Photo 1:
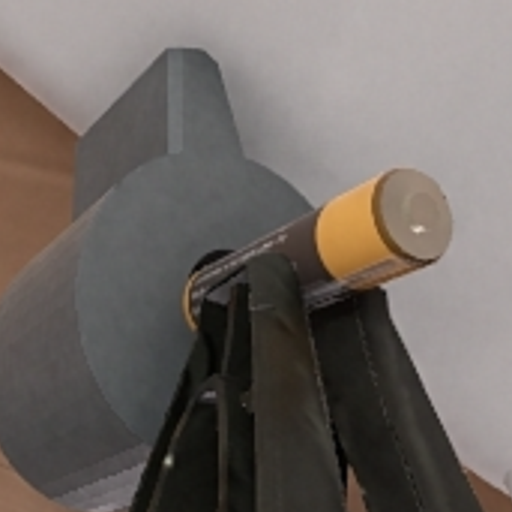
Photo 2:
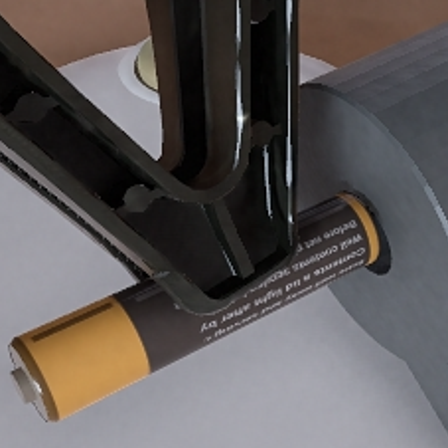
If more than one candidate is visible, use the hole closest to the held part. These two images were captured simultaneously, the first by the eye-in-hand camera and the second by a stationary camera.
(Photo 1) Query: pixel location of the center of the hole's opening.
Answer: (229, 295)
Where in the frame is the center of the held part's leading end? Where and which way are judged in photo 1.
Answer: (214, 305)
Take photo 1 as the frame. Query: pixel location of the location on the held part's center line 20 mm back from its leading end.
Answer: (293, 269)
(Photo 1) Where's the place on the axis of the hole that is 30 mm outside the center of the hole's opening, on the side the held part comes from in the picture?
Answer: (356, 221)
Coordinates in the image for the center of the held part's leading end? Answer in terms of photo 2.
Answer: (361, 225)
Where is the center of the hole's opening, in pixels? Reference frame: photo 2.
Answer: (362, 233)
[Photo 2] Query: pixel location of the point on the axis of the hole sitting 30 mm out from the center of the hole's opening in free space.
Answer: (162, 346)
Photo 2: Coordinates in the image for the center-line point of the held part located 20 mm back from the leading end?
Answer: (227, 289)
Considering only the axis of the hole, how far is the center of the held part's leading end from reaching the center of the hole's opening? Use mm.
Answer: 1.1 mm
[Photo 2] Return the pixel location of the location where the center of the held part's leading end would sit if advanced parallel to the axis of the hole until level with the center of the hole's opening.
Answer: (367, 222)
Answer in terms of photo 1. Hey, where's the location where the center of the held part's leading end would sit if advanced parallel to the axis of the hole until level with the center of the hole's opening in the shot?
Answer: (211, 308)
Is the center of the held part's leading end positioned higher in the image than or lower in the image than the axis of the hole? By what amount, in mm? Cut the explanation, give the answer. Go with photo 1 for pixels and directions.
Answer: 0.1 mm lower
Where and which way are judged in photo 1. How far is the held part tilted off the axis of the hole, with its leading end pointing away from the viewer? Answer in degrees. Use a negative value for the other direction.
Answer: 3
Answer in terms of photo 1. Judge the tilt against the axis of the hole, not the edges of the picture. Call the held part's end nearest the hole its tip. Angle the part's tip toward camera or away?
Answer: toward
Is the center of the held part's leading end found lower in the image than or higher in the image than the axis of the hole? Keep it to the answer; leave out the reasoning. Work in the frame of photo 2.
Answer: Higher
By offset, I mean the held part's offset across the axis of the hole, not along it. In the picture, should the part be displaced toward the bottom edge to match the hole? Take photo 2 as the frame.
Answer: Yes
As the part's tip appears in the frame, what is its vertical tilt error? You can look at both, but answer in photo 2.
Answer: Tip tilted down
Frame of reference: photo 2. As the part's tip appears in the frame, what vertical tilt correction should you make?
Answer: Tip tilted up
